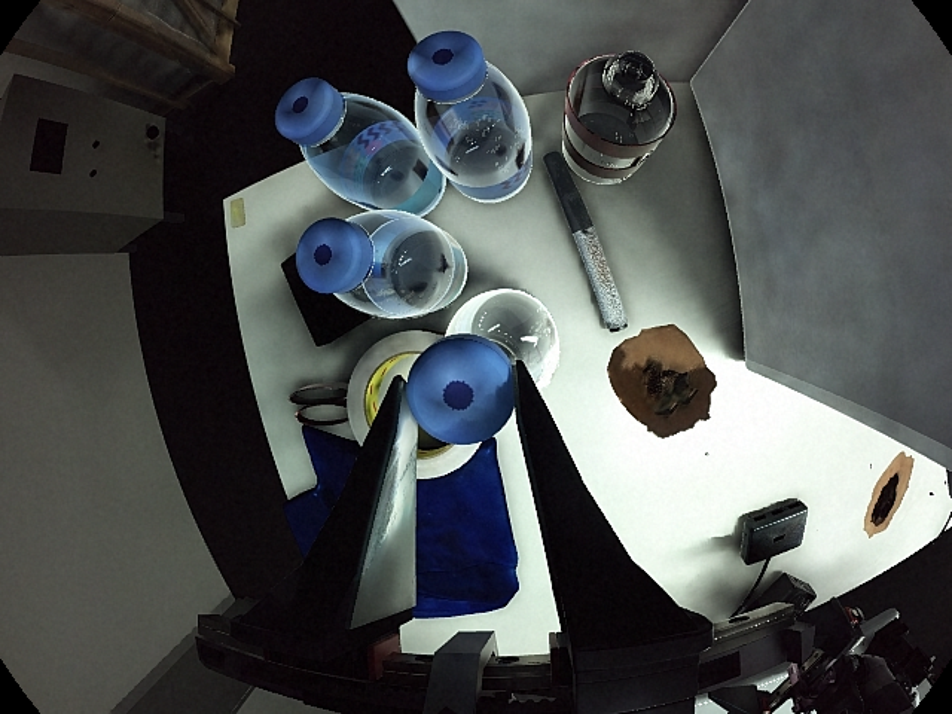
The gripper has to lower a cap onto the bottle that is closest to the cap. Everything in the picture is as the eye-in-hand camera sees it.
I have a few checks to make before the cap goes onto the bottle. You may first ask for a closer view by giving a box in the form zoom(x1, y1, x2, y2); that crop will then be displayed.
zoom(400, 270, 610, 480)
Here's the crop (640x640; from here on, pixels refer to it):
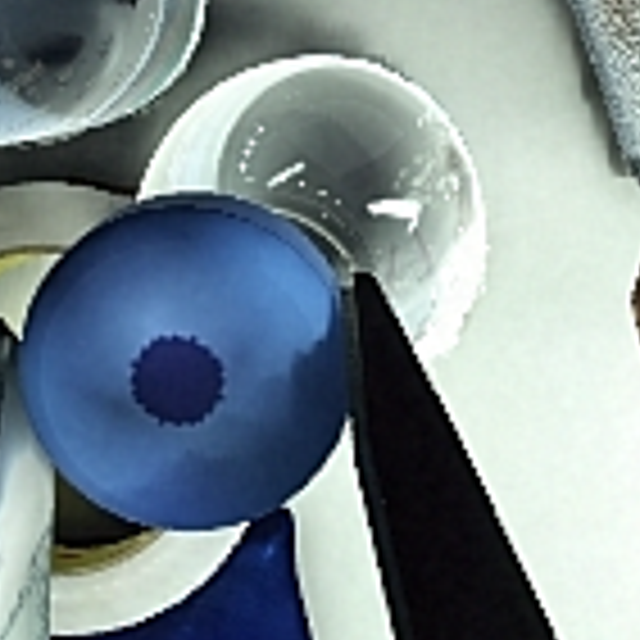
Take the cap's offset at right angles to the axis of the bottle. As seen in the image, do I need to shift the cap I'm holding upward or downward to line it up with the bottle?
downward
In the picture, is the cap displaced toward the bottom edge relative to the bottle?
No
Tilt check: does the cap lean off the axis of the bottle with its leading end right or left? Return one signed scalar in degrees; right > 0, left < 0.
-4
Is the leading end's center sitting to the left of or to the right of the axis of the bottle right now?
Left
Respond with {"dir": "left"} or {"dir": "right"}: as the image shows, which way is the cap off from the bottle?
{"dir": "left"}
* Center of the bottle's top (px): [267, 300]
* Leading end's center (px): [197, 345]
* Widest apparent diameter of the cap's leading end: 311 px
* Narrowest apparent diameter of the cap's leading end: 295 px
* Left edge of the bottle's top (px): [147, 296]
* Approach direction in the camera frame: [0.16, -0.17, 0.97]
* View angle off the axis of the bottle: 14°
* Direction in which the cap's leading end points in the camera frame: [0.10, -0.20, 0.97]
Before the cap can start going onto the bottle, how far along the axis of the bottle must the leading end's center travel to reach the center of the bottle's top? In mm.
Hard to tell from nearly end-on: about 24 to 41 mm. A look from the side would settle it.
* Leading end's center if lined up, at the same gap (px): [217, 376]
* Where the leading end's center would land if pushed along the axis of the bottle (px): [251, 276]
